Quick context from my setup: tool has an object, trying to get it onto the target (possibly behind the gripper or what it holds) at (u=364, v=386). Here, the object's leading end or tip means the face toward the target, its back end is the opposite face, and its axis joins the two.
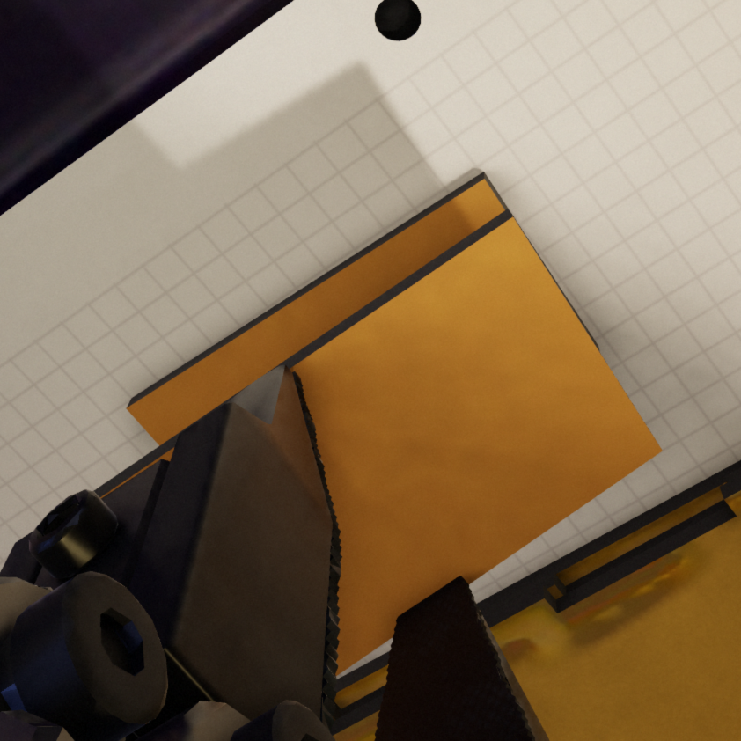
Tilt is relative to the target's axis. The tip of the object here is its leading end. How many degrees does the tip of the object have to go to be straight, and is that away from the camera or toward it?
6°, toward the camera

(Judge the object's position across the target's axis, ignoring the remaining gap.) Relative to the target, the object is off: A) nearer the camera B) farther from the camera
A

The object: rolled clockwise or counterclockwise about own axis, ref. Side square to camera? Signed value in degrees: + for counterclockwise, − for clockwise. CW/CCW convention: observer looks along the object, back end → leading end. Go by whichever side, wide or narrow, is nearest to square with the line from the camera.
32

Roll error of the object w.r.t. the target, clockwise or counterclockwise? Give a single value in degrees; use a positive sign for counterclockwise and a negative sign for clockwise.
-1

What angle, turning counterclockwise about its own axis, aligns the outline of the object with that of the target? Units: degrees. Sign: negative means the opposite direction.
1

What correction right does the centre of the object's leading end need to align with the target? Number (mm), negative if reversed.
0

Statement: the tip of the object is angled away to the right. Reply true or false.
false

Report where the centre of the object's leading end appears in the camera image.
[348, 492]

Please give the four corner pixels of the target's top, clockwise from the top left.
[124, 407], [483, 177], [615, 362], [261, 566]

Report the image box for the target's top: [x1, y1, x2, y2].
[124, 177, 615, 566]

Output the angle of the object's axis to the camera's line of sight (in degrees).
30 degrees

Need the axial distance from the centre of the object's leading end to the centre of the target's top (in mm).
38 mm

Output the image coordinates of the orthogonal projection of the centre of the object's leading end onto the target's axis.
[336, 560]

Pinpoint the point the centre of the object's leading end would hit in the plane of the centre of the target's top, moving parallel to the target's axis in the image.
[374, 330]
